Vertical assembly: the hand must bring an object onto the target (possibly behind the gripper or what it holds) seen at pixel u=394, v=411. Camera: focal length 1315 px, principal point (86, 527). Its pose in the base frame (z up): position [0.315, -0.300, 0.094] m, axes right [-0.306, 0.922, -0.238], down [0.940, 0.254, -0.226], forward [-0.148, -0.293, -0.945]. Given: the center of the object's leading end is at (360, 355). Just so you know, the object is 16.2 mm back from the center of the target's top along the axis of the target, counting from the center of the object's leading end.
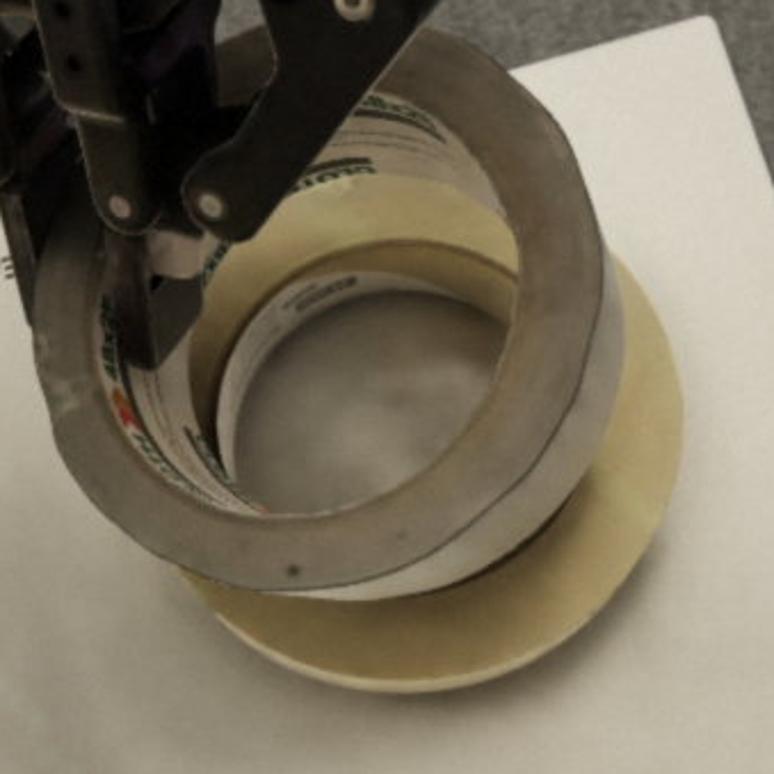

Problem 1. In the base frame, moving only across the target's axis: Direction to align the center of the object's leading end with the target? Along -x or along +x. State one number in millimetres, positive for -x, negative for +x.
-5.2

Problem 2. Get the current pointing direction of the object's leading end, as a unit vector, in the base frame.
[-0.19, 0.16, -0.97]

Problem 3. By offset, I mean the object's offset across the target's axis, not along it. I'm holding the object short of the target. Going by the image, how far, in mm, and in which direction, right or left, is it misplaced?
6.0 mm, left

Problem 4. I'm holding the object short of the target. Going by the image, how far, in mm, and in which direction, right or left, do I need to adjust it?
6.0 mm, right

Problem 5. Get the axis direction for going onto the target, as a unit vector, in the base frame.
[0.00, 0.00, -1.00]

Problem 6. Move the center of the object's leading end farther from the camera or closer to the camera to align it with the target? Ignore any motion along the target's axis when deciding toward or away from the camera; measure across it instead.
closer

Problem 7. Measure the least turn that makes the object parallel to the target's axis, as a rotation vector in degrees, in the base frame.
[-9, -11, 0]

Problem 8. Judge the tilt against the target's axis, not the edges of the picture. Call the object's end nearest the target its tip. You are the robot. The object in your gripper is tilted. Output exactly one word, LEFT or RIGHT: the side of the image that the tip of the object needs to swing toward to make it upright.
LEFT

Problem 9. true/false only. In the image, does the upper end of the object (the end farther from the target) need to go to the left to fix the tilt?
false

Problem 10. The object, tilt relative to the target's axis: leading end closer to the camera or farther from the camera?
farther

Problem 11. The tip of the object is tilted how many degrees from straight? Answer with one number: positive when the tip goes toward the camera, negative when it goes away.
-7.5°

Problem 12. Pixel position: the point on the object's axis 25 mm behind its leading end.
(327, 329)

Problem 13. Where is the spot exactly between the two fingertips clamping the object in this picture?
(118, 321)

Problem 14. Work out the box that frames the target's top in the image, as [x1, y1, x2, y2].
[131, 166, 685, 680]

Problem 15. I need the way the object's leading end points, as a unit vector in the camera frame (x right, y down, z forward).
[0.44, 0.08, 0.90]

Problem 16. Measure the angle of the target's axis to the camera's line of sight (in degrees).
18.0

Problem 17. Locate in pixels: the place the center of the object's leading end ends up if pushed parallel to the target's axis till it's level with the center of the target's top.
(363, 381)

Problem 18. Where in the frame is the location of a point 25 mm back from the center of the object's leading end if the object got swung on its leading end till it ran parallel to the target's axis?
(354, 309)
